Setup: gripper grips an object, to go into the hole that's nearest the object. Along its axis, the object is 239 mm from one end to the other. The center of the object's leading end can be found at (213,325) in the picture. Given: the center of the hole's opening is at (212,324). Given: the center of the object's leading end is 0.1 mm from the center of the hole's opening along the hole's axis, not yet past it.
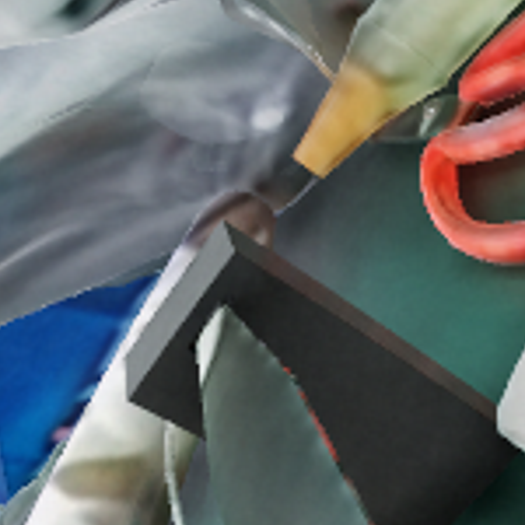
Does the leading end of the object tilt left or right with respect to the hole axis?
Left

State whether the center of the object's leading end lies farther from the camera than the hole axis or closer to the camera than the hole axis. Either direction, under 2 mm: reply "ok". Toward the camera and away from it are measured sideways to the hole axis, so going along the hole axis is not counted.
ok

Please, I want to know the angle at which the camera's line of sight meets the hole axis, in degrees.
26 degrees

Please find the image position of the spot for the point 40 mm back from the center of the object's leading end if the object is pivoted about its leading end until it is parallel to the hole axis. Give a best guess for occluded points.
(249,457)
